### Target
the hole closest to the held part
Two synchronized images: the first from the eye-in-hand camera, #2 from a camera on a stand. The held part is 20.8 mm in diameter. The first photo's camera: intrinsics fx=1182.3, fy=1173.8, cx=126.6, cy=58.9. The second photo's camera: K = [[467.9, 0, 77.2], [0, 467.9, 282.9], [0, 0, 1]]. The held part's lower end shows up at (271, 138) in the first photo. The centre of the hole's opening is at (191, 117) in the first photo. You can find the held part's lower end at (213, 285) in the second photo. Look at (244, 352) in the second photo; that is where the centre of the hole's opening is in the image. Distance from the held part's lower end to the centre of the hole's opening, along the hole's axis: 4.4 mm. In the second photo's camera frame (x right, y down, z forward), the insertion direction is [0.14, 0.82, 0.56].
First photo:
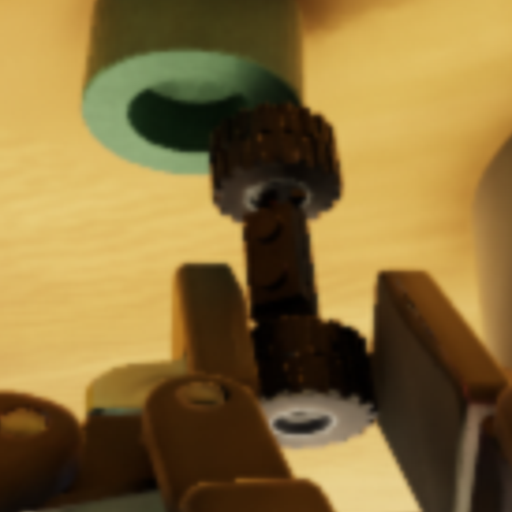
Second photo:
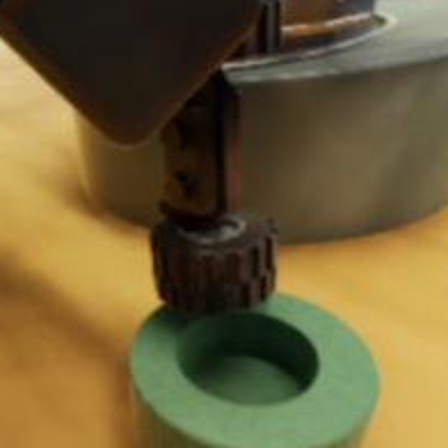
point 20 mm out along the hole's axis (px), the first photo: (186, 221)
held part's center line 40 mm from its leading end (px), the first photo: (296, 364)
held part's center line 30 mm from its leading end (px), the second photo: (204, 113)
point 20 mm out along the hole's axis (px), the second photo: (252, 245)
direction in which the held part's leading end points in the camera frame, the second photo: [0.18, 0.86, 0.48]
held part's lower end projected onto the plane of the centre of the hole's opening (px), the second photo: (212, 305)
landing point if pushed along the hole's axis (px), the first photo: (271, 116)
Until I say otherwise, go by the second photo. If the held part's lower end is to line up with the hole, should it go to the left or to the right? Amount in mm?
right, 5.5 mm
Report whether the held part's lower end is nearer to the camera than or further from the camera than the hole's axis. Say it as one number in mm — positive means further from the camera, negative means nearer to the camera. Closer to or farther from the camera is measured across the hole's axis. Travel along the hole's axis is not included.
12.1
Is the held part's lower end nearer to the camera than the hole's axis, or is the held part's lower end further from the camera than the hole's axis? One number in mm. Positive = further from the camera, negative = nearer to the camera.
12.1
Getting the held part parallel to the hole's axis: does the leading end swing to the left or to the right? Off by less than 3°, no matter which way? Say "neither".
left
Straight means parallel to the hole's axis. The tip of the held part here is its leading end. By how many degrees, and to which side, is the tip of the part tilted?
4° to the right
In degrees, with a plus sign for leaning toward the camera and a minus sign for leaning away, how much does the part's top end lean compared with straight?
-4°
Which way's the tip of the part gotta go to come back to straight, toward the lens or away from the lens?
Away
